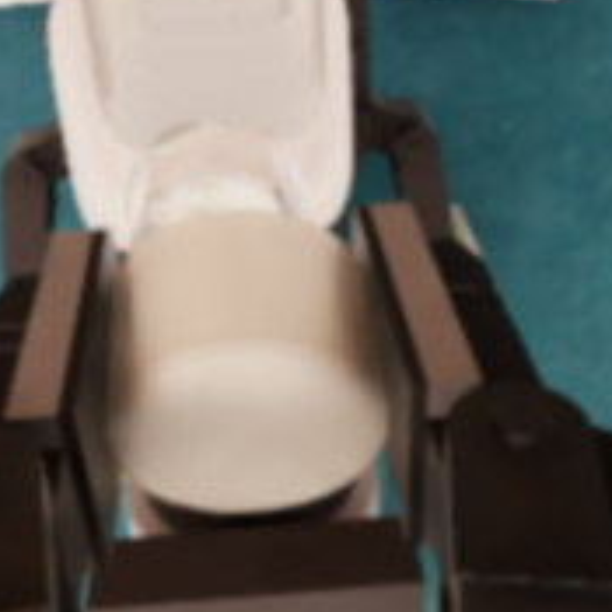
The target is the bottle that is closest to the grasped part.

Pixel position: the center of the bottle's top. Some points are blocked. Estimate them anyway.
[217, 250]
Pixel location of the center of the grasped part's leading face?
[239, 304]
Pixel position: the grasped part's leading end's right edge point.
[368, 297]
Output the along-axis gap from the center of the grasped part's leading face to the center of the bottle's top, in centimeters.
1.9
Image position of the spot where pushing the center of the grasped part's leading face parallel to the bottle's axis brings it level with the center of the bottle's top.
[235, 234]
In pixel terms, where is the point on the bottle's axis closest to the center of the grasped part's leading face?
[219, 322]
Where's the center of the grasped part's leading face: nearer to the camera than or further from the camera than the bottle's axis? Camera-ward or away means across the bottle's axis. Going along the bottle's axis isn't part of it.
Nearer
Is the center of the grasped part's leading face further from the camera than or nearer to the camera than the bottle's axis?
Nearer
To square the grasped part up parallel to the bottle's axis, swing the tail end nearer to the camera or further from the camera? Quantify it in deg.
17 degrees nearer
